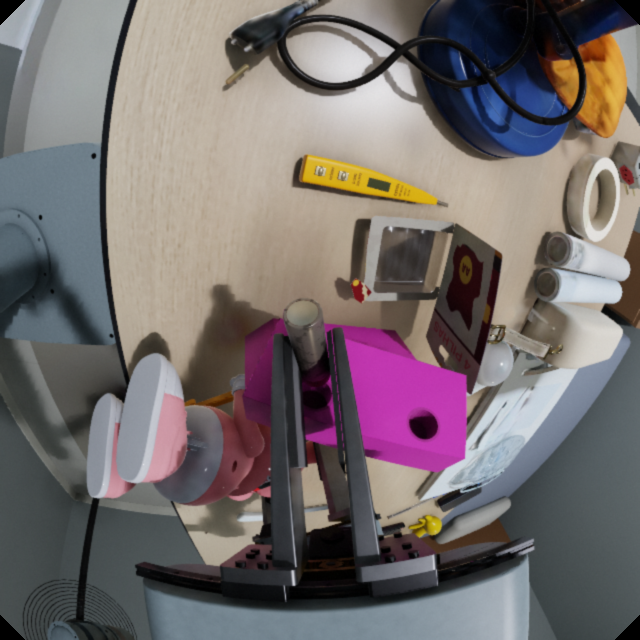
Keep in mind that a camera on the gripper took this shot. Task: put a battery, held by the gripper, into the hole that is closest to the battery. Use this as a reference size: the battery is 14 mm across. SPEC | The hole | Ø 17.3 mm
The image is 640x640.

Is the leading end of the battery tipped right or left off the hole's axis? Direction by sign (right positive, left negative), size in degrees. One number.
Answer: 12
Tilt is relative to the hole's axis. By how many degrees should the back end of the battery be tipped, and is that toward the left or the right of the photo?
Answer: 12°, toward the right.
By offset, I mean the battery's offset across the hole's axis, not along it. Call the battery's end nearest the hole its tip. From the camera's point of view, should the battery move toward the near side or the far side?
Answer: Toward the near side.
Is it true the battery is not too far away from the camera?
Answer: No
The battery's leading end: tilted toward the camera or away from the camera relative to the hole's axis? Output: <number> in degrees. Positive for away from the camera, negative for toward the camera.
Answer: 7
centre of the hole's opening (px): (315, 393)
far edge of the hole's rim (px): (319, 379)
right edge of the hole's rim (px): (331, 398)
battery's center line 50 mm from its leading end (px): (302, 312)
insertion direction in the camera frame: [-0.15, 0.64, 0.75]
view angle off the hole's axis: 27°
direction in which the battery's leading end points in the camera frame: [0.09, 0.59, 0.80]
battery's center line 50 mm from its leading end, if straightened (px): (335, 305)
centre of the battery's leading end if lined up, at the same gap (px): (317, 383)
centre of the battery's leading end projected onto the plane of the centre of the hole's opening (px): (313, 385)
